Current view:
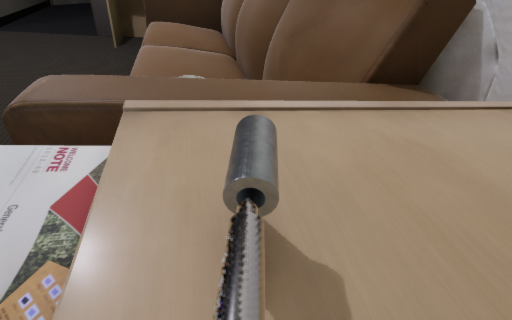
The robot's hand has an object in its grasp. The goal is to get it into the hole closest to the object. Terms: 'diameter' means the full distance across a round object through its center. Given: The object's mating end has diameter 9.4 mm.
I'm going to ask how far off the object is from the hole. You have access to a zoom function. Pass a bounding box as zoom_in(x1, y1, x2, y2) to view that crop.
zoom_in(90, 90, 320, 320)
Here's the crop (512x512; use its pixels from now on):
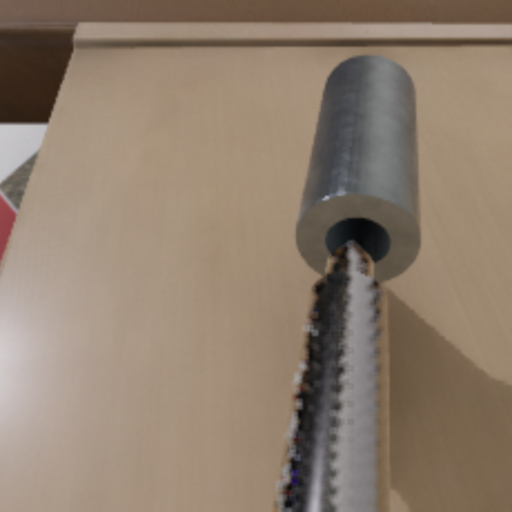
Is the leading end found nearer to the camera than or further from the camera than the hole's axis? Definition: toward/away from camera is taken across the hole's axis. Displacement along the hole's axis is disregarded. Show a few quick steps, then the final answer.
Leading end at [351, 243], hole at [357, 242]
Gap along the axis ≈ 14.7 mm
Pushed straight in, it lands at [358, 176]
Its miss has a component of 65.4 px nearer to the camera
Scale that way ≈ 4.74 px/mm
Offset = 65.4 / 4.74 = 13.8 mm
Answer: Nearer
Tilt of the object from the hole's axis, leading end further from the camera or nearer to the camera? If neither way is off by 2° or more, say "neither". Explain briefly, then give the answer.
If it were straight, the object would be seen about 44° from end-on
It's seen about 35° from end-on
Its tail end leans 44 - 35 = 9° nearer to the camera, so its leading end points further from the camera
Answer: Further
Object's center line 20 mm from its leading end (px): [343, 353]
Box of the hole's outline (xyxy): [325, 217, 390, 265]
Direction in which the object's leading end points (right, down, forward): [0.02, -0.45, 0.89]
